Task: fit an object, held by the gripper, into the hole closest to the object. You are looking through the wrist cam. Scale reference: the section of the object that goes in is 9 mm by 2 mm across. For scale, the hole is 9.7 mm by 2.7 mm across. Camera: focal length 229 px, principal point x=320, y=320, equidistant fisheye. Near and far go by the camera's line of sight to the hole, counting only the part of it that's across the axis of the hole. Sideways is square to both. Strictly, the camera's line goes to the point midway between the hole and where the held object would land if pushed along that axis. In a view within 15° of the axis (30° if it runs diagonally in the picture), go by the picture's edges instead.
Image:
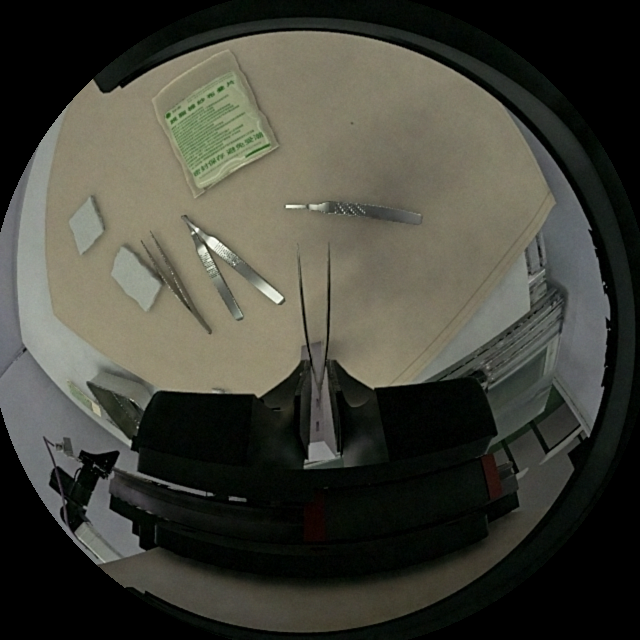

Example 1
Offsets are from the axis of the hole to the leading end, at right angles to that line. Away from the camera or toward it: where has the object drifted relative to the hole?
Toward it

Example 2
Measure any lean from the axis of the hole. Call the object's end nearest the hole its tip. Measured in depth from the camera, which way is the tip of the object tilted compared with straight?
Away from the camera

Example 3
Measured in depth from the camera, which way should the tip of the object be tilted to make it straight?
Toward the camera

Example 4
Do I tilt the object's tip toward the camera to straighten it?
Yes.

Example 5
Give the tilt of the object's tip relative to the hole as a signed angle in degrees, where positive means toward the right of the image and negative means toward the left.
-11°
